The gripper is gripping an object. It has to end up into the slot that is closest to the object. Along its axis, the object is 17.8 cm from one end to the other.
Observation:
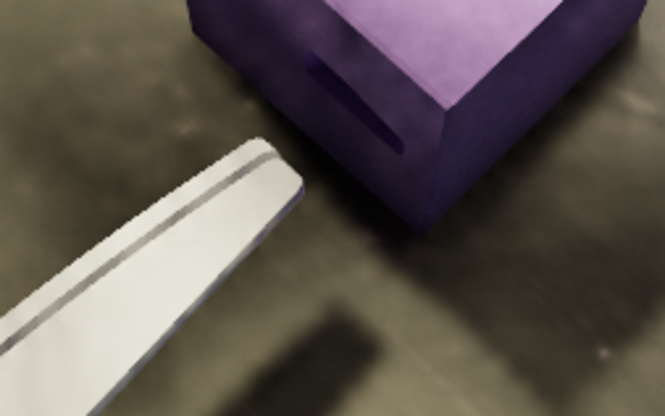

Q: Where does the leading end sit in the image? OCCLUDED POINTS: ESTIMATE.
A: (282, 162)

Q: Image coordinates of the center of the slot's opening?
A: (354, 102)

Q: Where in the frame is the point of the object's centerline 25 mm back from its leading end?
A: (81, 335)

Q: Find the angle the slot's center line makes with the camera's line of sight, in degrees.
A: 72°

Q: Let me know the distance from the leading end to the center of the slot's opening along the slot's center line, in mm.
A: 9.5 mm

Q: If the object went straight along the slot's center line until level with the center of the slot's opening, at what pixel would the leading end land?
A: (350, 100)

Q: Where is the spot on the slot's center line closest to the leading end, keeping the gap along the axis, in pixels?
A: (286, 165)

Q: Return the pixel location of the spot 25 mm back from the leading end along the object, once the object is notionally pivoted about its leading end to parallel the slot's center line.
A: (86, 342)

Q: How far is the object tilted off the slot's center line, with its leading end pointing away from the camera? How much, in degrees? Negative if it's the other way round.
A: 3

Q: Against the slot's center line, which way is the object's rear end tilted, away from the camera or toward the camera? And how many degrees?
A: toward, 3°

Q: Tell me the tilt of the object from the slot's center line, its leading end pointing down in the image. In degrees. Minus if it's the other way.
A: 2

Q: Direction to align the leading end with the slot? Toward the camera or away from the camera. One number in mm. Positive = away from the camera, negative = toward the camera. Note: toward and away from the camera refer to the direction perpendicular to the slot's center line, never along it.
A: -0.5

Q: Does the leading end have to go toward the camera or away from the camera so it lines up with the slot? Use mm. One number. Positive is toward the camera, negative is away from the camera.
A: 0.5

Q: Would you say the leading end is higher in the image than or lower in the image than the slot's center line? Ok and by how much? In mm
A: higher, 0.5 mm

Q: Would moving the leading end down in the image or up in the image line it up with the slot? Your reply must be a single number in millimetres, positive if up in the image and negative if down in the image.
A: -0.5

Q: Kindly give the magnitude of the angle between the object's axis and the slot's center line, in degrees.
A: 3°
